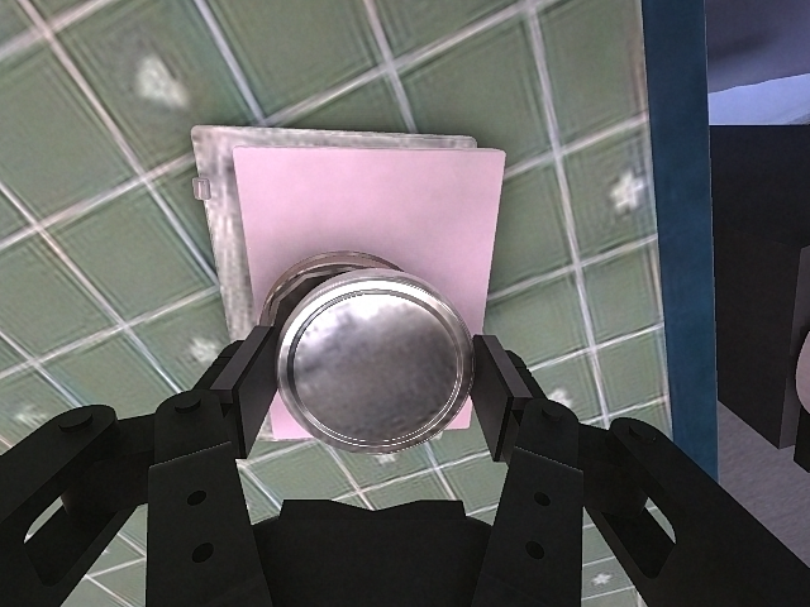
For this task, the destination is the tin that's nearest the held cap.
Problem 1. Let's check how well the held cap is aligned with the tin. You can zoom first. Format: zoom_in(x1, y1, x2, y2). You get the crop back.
zoom_in(120, 110, 520, 510)
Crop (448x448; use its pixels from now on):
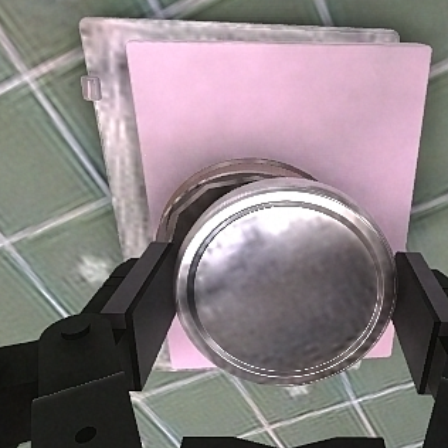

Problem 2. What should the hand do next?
Tilt the held cap's tail end 8.7° away from the camera, pivoting on its leading end. Move the held cap 11.2 mm left. Then push it straight on.
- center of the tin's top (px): (254, 262)
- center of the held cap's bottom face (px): (287, 281)
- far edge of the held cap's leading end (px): (277, 370)
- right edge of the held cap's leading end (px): (390, 289)
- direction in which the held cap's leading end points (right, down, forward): [-0.06, -0.30, 0.95]
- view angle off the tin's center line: 32.8°
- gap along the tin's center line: 8.5 mm
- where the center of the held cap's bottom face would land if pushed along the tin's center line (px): (287, 266)
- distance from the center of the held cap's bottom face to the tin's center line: 11.3 mm
